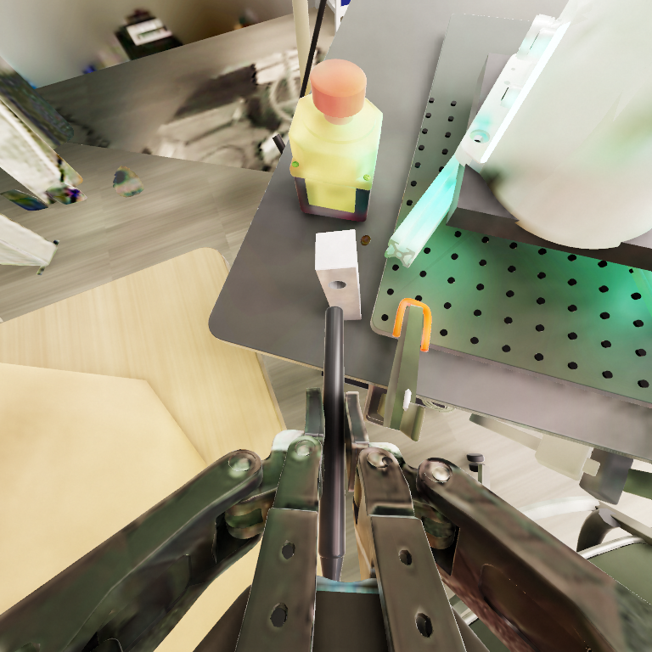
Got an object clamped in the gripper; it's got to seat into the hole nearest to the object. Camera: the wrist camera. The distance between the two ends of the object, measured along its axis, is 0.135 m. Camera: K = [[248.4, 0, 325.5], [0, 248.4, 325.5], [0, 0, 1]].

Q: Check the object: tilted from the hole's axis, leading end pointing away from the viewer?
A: yes
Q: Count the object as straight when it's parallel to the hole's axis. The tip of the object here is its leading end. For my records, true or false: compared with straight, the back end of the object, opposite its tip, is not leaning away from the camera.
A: True
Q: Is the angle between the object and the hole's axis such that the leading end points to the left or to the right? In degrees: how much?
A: right, 1°
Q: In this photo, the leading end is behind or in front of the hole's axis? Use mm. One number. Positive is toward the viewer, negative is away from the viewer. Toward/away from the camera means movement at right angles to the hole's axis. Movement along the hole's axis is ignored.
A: 2.5
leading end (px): (334, 309)
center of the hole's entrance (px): (337, 285)
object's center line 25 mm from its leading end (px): (334, 345)
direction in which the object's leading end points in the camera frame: [0.02, -0.87, 0.49]
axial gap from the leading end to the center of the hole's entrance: 18.2 mm
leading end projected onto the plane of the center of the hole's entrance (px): (334, 283)
